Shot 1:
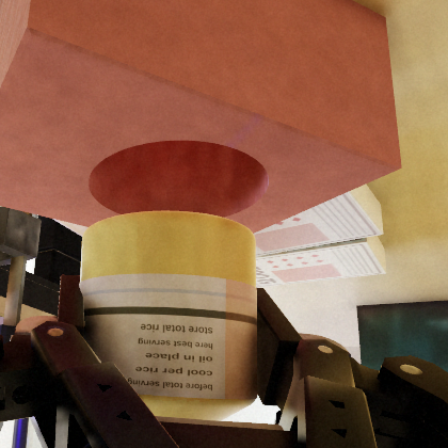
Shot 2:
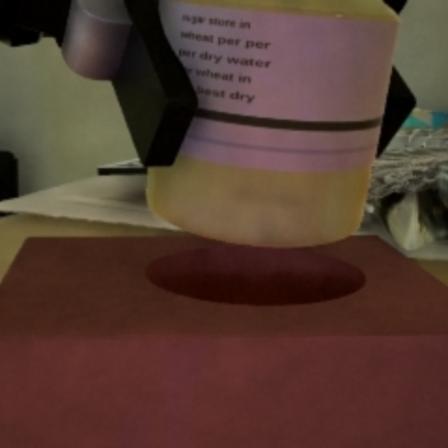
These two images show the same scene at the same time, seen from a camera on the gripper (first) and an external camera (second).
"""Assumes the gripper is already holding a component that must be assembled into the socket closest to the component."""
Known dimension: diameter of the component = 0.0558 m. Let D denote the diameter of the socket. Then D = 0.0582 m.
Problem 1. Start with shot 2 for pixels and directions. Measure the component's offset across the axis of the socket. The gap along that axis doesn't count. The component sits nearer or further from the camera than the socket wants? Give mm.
Nearer, 2.3 mm.

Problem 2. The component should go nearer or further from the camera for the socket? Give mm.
Further, 2.3 mm.

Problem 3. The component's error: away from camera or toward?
Toward the camera.

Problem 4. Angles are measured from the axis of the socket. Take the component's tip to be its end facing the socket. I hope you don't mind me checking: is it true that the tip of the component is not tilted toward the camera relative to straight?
Yes

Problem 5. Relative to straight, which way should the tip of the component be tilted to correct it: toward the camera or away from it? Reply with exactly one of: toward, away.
toward

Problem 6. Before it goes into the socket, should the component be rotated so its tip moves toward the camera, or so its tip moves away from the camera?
It should be rotated so its tip moves toward the camera.

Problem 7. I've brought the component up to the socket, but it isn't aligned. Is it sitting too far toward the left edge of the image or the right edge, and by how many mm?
The left edge, 1.2 mm

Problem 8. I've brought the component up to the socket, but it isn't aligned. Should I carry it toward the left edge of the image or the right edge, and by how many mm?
The right edge, 1.2 mm

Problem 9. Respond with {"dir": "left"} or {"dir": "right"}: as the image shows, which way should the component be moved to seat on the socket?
{"dir": "right"}

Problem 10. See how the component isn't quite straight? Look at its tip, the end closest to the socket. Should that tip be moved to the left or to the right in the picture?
Right
